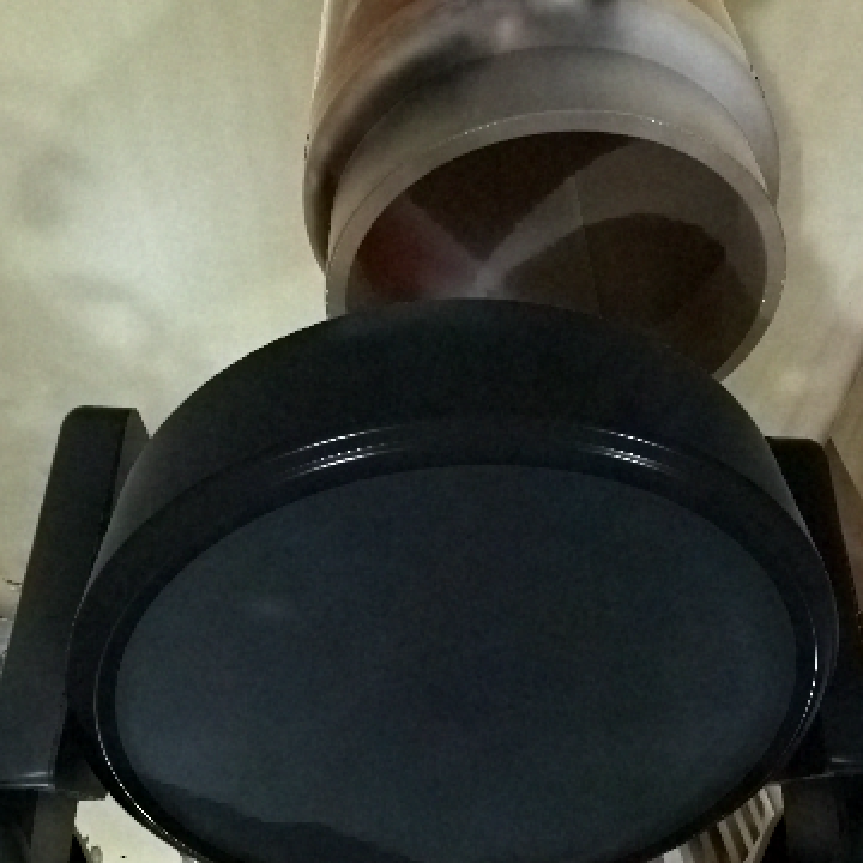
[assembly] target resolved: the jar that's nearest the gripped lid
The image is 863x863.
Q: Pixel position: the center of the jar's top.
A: [559, 309]

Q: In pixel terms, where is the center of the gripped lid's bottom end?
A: [462, 583]

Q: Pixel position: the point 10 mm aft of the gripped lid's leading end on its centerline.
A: [466, 656]

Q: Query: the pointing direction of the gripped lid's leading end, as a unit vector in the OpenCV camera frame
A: [-0.10, -0.55, 0.83]

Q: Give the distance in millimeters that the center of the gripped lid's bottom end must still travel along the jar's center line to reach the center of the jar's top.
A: 43 mm

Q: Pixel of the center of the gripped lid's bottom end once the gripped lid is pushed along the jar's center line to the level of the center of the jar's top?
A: [451, 312]

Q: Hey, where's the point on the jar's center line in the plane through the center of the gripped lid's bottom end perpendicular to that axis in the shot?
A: [599, 575]

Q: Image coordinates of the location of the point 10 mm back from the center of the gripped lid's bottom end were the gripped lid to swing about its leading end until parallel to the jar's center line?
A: [466, 669]

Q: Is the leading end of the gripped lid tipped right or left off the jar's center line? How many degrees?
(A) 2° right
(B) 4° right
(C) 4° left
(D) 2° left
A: D

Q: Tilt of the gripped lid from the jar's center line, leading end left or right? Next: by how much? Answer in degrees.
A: left, 2°

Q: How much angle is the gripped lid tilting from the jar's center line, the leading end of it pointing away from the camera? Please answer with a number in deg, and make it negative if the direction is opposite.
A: 14

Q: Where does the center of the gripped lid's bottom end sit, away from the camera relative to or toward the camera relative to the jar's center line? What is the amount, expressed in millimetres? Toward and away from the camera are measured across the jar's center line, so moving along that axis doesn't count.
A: toward, 1 mm

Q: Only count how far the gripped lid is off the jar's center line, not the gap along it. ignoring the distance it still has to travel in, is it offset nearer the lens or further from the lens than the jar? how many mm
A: nearer the lens, 1 mm
